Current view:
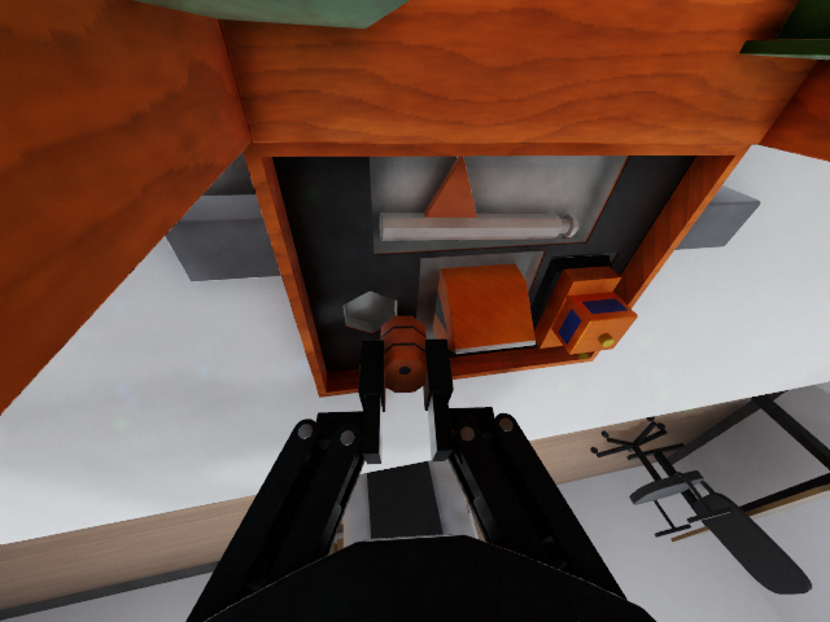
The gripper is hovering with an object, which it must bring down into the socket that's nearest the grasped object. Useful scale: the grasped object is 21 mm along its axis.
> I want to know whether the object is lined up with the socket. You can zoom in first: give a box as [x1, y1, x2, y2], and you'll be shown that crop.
[340, 260, 510, 430]
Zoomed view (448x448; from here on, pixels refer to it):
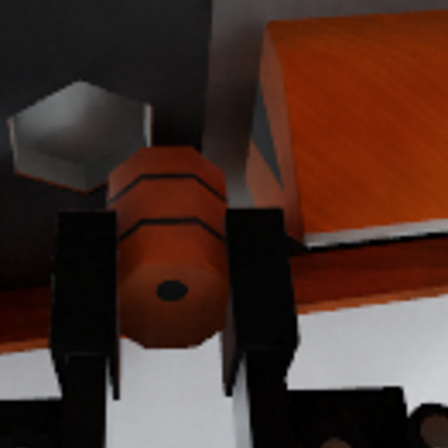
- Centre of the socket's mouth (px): x=83, y=142
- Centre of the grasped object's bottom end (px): x=166, y=188
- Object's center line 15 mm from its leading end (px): x=169, y=270
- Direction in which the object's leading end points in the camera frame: [-0.06, -0.59, 0.80]
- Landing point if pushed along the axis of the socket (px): x=161, y=166
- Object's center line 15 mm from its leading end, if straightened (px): x=185, y=279
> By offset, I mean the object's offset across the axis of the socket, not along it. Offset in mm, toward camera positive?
-6.9 mm
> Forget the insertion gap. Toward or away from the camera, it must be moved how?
Toward the camera
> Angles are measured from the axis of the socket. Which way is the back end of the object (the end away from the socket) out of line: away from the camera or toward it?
Toward it
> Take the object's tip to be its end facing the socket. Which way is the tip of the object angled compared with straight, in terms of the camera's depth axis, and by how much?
Away from the camera, 7.6°
